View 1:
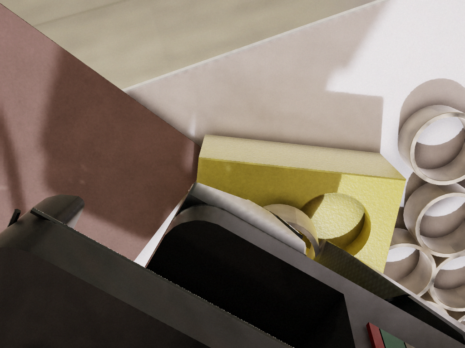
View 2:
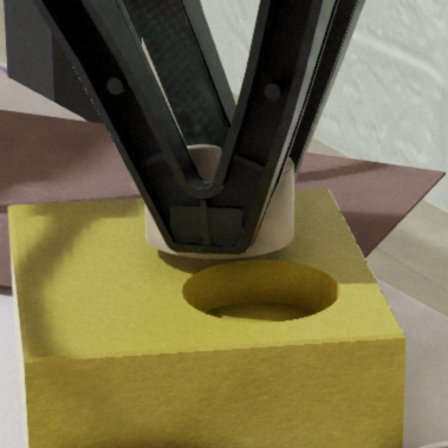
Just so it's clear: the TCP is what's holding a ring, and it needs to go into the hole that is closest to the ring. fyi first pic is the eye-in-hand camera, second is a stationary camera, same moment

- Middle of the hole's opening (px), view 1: (331, 229)
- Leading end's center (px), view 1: (278, 239)
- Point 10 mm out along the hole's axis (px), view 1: (337, 242)
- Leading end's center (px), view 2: (219, 236)
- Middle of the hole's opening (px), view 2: (261, 290)
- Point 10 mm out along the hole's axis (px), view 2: (260, 234)
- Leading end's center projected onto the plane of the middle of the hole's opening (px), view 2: (220, 251)
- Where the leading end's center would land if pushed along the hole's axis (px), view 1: (277, 235)
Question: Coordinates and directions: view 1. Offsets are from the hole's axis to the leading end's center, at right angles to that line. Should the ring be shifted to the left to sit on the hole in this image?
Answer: No
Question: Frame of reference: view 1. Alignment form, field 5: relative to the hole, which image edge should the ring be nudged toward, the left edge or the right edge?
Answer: Right edge
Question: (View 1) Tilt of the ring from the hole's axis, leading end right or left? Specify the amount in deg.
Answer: 3.6° right
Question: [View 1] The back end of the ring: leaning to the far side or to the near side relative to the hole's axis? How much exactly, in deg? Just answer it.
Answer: 2.3° to the near side
